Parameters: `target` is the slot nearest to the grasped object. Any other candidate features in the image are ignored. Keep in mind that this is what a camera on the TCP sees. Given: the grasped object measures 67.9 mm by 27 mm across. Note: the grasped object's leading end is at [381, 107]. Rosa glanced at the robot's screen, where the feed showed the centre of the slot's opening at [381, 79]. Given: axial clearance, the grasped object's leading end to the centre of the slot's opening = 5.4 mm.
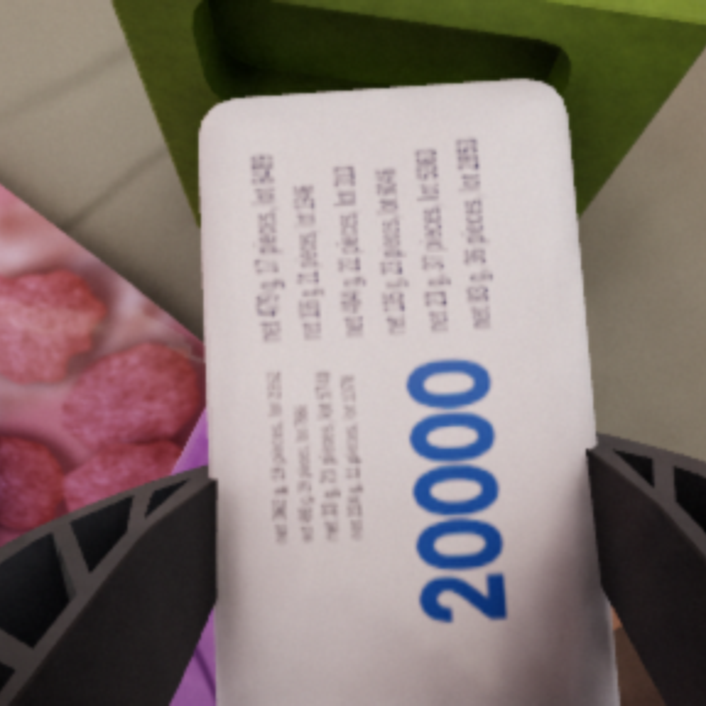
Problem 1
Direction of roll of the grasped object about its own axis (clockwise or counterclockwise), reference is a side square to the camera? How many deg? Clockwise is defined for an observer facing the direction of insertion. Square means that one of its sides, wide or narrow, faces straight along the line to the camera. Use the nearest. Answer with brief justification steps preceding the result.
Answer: Across its leading end, its midline runs from [225, 118] to [538, 97]
Square to the camera, that would run from [225, 117] to [538, 98]
So it's rolled about 0°
=> 0°
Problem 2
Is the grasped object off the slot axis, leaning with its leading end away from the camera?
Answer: No
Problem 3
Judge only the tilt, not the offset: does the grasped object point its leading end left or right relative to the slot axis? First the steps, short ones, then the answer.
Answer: Leading end at [381, 107]
50 mm back along its center line: [396, 364]
If it were straight, that would be at [356, 351]
The difference has a component of 43.9 px right
At about 5.61 px/mm, that's 43.9 / 5.61 = 7.8 mm
Its tail end leans asin(7.8 / 50) = 9° that way, so its leading end points left
=> Left
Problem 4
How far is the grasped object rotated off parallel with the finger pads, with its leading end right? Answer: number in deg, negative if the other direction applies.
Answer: 0
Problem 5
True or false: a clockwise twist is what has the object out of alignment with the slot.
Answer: False
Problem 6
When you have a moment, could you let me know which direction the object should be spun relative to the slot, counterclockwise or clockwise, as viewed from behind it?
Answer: Clockwise
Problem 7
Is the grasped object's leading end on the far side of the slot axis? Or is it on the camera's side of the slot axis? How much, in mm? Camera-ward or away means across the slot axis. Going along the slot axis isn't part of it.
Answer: Far side, 1.6 mm
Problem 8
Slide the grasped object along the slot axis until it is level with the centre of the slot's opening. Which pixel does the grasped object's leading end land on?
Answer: [383, 85]
